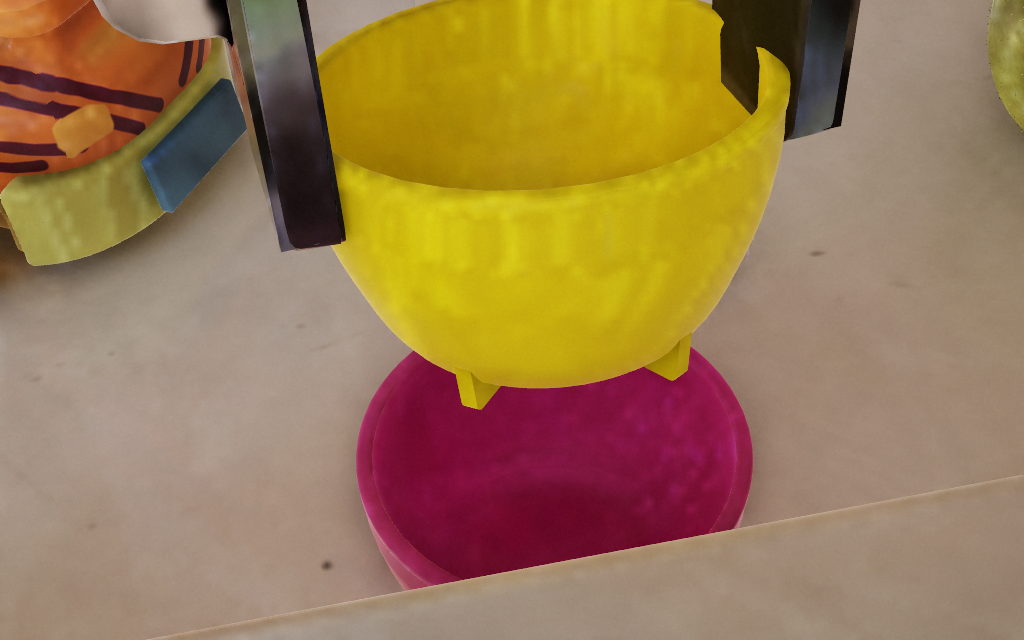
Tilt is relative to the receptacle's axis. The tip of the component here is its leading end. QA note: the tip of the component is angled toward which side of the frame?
Right
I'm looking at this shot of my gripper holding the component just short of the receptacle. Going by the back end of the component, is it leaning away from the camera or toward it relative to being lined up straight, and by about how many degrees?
Away from the camera, 10°
